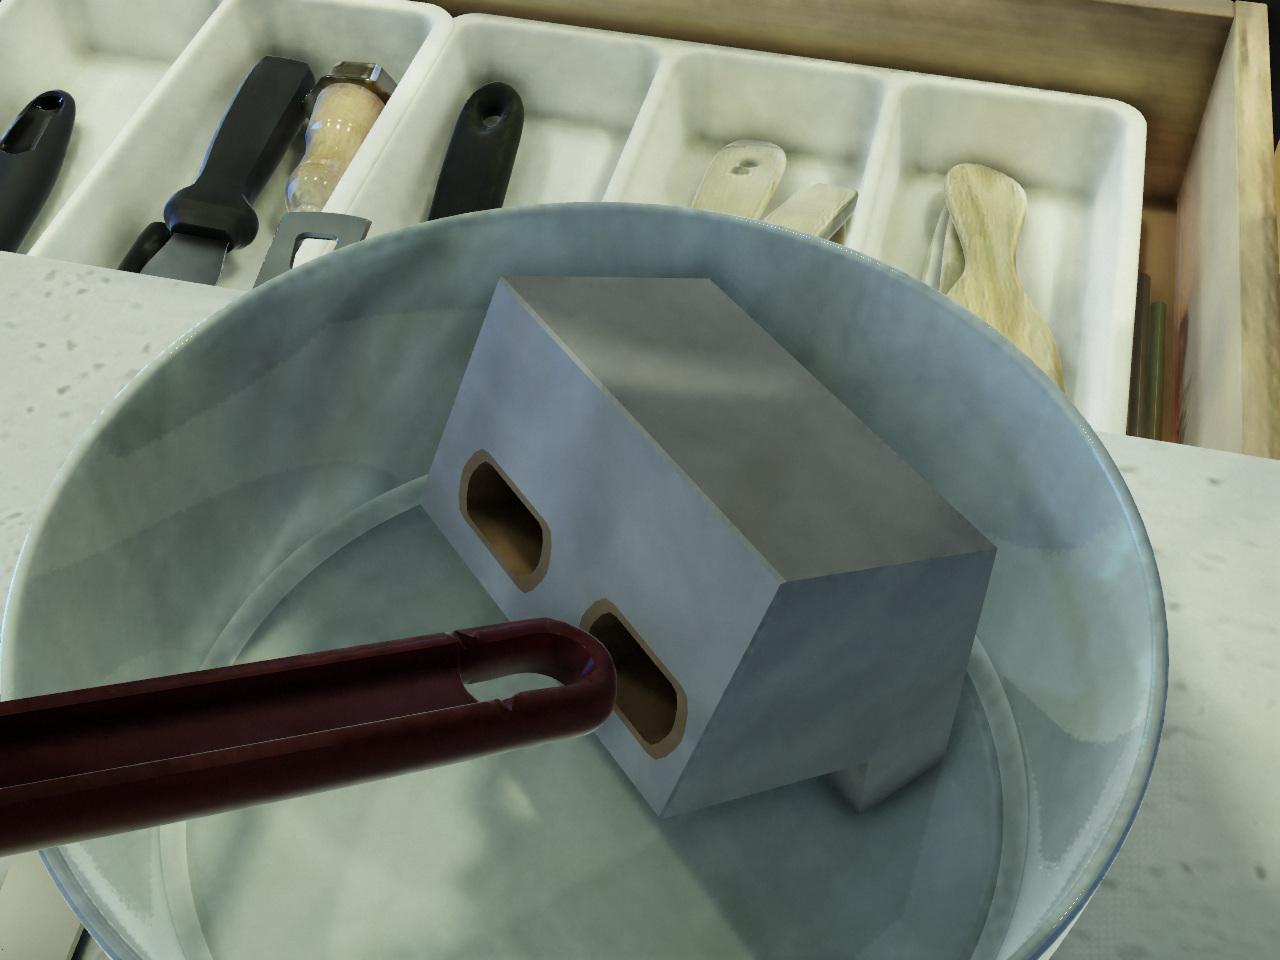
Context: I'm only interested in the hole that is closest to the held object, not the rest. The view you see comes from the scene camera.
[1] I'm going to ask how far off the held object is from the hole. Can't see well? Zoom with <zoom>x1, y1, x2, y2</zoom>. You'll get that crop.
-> <zoom>80, 220, 820, 960</zoom>
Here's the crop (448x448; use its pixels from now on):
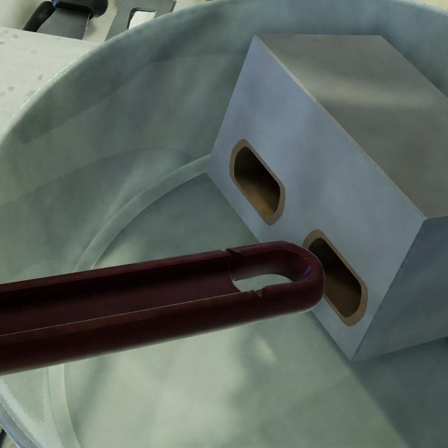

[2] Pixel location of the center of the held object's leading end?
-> [317, 271]

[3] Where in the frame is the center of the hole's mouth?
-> [332, 277]

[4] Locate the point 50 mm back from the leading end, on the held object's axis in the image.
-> [131, 304]

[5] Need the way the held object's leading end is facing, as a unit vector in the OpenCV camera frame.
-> [0.77, -0.07, 0.63]

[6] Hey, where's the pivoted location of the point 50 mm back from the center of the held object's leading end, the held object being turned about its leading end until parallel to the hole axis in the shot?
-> [134, 305]

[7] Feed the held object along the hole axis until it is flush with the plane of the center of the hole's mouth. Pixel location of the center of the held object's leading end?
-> [342, 266]

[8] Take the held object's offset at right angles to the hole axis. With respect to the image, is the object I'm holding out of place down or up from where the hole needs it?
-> up

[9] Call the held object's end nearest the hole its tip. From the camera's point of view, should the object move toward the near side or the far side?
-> Toward the far side.

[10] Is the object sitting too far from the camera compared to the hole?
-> No

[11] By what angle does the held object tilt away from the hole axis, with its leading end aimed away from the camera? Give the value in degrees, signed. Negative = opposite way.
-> -1.4

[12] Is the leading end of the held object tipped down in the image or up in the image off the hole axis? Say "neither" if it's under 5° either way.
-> neither

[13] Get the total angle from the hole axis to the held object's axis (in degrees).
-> 1.5°
